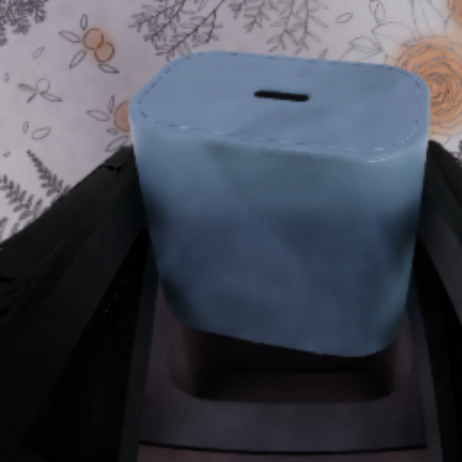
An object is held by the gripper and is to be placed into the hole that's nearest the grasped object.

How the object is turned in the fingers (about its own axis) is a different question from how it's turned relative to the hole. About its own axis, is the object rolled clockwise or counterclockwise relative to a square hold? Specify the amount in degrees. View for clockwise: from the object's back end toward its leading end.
Clockwise, 12.9°
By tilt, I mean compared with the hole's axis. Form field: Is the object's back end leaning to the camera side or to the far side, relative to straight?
The back end leans 5.5° to the camera side.
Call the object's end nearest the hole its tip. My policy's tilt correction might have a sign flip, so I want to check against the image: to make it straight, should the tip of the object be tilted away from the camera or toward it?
The tip should be tilted toward the camera.
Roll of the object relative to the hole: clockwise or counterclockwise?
Clockwise
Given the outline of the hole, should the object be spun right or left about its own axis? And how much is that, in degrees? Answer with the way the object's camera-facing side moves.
Right, 12.5°
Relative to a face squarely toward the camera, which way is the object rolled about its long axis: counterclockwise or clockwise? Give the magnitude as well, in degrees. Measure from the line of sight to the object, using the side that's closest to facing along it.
Clockwise, 15.3°
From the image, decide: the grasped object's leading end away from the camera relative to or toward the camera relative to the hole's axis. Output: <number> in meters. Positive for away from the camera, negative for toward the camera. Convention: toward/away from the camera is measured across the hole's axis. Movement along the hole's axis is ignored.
0.0000
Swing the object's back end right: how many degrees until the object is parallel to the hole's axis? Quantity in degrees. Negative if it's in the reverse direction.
-0.1
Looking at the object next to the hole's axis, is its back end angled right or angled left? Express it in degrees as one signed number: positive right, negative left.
0.1
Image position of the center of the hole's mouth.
(288, 342)
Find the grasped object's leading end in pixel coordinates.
(289, 340)
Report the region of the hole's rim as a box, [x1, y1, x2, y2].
[166, 289, 411, 403]
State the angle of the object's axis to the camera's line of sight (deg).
36.8°
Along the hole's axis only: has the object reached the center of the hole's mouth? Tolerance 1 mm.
Yes
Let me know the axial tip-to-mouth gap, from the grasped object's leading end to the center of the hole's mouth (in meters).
0.0006 m
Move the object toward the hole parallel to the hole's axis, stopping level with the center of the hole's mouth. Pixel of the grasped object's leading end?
(289, 342)
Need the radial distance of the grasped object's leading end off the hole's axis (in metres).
0.0001 m
